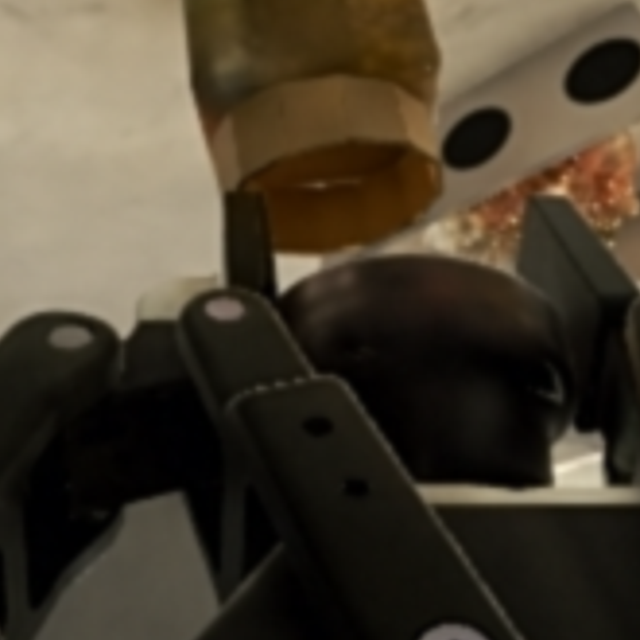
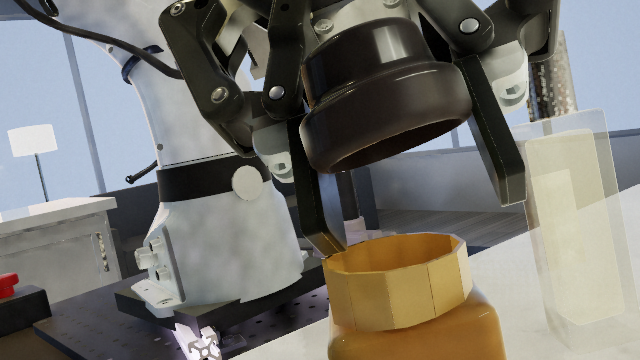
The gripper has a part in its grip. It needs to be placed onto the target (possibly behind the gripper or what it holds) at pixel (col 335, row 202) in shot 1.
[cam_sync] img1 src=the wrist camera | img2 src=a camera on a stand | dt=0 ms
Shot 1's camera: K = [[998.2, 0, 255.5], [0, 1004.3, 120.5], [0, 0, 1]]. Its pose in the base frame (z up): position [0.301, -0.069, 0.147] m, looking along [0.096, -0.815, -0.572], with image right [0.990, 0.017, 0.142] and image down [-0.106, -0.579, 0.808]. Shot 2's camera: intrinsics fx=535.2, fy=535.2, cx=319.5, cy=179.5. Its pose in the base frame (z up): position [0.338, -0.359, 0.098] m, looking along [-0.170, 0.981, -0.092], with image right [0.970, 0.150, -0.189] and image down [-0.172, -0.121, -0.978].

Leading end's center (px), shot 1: (406, 333)
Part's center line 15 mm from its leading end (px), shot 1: (413, 423)
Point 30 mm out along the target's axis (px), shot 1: (371, 368)
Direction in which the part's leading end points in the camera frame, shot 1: [0.04, -0.69, 0.72]
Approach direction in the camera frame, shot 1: [-0.14, -0.81, 0.57]
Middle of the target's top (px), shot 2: (391, 250)
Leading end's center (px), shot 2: (394, 147)
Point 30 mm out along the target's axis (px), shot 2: (371, 141)
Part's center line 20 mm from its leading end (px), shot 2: (369, 80)
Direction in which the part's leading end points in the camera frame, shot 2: [0.33, 0.93, -0.12]
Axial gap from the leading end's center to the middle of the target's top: 27.1 mm
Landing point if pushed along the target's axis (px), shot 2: (411, 243)
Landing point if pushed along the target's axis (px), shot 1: (370, 183)
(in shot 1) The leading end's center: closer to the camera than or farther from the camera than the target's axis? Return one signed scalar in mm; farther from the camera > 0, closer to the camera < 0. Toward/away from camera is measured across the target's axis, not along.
-3.6
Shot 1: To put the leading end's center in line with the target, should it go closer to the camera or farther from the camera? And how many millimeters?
3.6 mm farther
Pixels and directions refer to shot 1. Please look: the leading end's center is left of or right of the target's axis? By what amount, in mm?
6.5 mm right
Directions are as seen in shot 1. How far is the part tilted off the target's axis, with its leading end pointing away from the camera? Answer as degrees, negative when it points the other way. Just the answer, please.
13
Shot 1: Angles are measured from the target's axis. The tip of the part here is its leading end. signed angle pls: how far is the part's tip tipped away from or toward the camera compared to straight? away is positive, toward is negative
+13°
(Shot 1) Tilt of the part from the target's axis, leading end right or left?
Right
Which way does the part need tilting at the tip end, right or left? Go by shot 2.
Left
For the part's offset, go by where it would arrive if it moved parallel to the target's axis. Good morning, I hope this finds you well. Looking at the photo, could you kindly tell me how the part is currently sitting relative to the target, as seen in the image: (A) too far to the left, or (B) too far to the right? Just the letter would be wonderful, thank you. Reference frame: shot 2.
B
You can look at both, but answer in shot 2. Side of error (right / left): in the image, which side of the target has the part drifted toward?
Right
